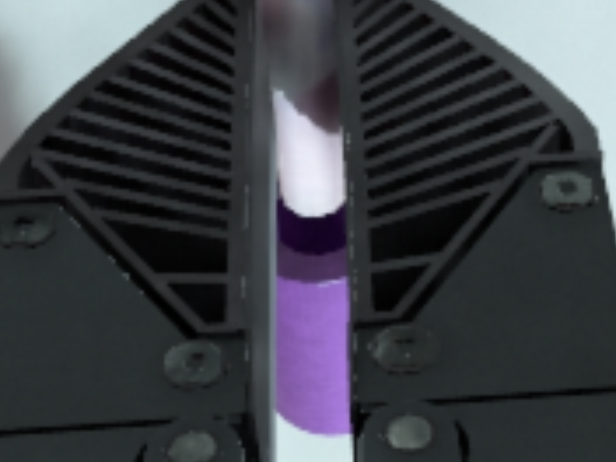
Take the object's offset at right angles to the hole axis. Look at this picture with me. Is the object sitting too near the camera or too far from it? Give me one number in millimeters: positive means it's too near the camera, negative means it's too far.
-3 mm
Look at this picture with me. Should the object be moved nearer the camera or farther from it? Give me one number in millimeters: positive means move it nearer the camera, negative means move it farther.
+3 mm
